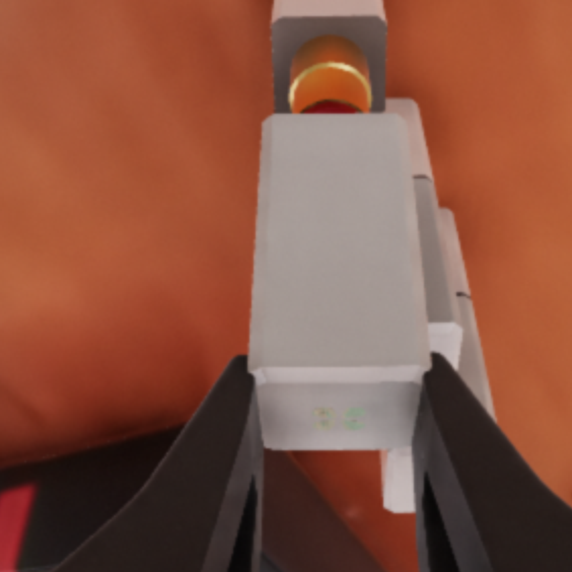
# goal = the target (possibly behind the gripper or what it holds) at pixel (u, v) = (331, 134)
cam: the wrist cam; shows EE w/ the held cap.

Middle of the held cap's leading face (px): [334, 163]
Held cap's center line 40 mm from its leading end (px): [338, 392]
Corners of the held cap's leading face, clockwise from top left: [261, 113], [407, 112], [398, 207], [267, 208]
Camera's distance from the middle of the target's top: 14.4 cm

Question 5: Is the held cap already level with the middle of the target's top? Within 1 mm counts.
No
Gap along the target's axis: 9 mm
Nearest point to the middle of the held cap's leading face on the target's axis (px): [332, 163]
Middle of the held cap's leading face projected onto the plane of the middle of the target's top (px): [333, 134]

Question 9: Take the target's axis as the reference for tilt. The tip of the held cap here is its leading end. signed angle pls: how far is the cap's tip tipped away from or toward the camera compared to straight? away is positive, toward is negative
-14°

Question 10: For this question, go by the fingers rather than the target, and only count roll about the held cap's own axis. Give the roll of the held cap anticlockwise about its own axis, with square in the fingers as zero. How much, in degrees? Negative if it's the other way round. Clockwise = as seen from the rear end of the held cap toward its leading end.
-1
